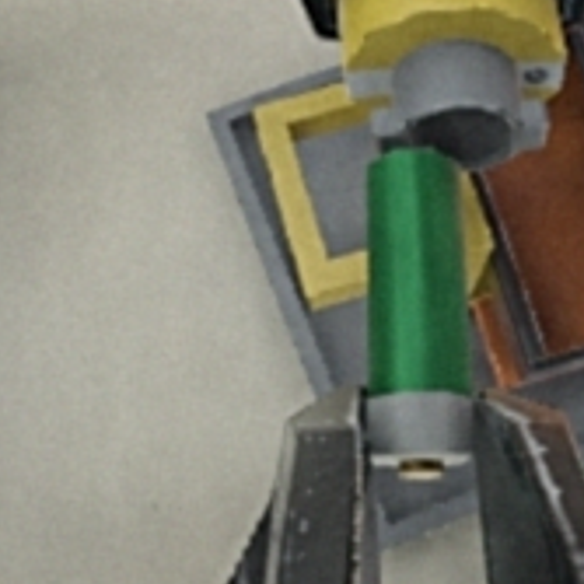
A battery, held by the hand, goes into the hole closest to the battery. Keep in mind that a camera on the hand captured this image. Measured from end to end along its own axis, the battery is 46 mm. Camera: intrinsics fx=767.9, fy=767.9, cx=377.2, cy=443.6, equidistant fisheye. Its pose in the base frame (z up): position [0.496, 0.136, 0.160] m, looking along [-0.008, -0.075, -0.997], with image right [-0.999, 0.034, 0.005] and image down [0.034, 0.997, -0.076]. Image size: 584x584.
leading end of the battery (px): [412, 169]
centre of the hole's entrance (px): [460, 141]
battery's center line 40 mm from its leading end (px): [420, 431]
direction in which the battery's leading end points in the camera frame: [-0.02, -0.99, 0.14]
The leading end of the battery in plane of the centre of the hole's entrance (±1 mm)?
no
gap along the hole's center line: 3 mm
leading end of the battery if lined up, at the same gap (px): [462, 158]
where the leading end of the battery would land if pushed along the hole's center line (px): [411, 152]
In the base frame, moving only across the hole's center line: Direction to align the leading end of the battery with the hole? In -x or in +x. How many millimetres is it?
-x, 7 mm
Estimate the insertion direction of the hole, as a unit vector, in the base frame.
[0.00, -1.00, -0.09]
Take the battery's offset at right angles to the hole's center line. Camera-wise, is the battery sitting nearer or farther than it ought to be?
farther
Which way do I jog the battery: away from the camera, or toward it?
toward
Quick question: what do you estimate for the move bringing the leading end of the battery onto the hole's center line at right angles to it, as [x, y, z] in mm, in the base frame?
[-7.2, -0.3, 3.3]
